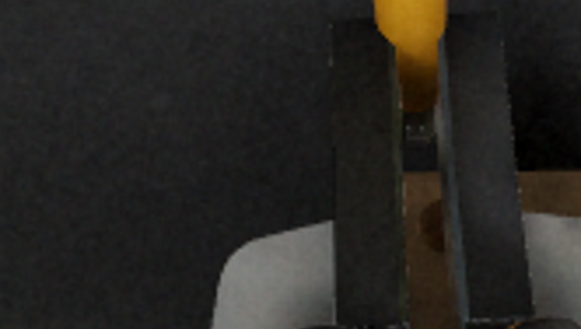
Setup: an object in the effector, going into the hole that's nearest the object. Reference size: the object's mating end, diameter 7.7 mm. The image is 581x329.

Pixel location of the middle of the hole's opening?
(448, 225)

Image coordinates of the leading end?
(417, 132)

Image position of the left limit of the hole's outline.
(418, 229)

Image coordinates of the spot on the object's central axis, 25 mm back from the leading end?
(410, 20)

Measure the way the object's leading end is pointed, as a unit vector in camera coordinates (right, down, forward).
[0.04, 0.54, 0.84]

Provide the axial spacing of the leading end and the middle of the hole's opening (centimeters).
3.3 cm

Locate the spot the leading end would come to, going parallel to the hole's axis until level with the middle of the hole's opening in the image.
(435, 236)

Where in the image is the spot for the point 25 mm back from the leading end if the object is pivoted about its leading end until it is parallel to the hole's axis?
(398, 19)

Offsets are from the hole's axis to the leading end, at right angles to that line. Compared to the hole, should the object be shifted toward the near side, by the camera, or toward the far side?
Toward the far side, 2 mm.

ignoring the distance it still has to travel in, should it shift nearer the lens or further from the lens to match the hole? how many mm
further from the lens, 2 mm

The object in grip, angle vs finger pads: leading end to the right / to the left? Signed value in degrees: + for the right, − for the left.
0.4

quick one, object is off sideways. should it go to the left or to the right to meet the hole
to the right

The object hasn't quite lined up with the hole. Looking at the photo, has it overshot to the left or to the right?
It has overshot to the left.

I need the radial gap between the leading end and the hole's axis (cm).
0.3 cm
